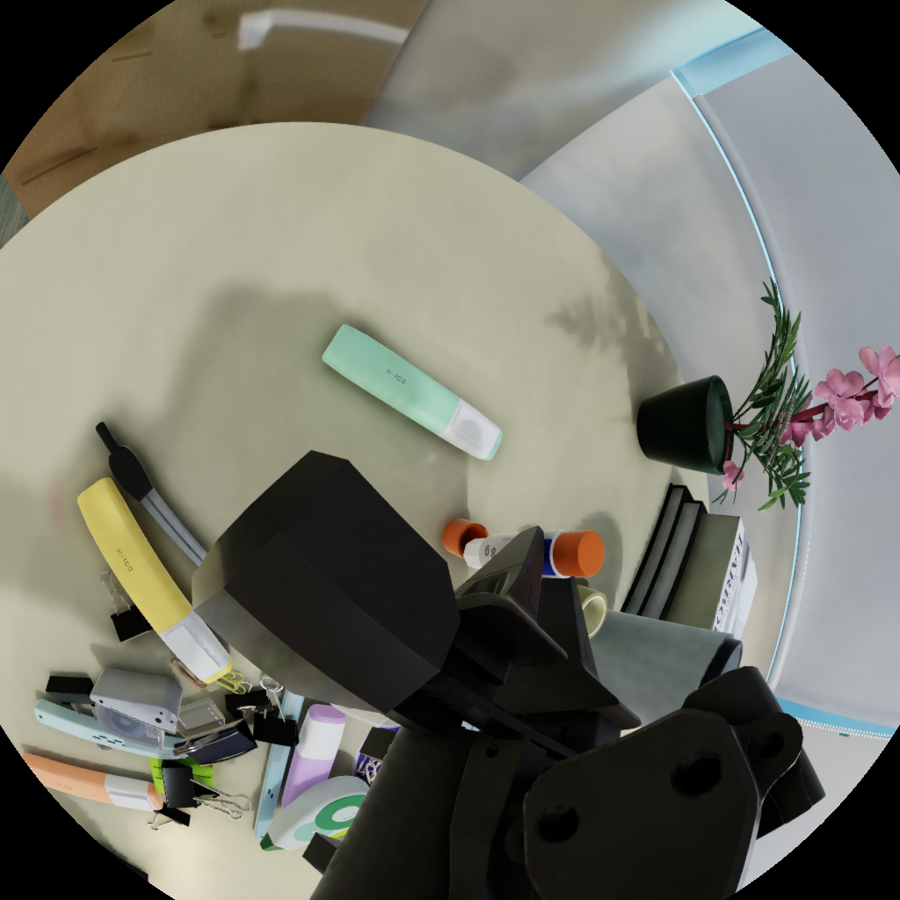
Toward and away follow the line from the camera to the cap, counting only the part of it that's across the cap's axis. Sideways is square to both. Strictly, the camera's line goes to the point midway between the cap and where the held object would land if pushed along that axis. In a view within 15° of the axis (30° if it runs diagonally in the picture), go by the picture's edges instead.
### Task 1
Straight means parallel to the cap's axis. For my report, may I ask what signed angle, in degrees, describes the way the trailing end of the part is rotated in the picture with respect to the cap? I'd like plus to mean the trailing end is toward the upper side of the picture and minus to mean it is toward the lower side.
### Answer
+12°
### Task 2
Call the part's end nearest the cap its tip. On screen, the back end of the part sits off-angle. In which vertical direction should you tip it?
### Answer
Down
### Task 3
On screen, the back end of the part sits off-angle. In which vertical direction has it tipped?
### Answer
Up
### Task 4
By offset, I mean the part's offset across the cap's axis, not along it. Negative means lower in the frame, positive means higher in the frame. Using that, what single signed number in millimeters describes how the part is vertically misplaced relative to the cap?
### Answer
-6 mm
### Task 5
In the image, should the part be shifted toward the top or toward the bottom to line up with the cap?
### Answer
Toward the top
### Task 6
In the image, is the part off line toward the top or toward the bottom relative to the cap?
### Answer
Toward the bottom
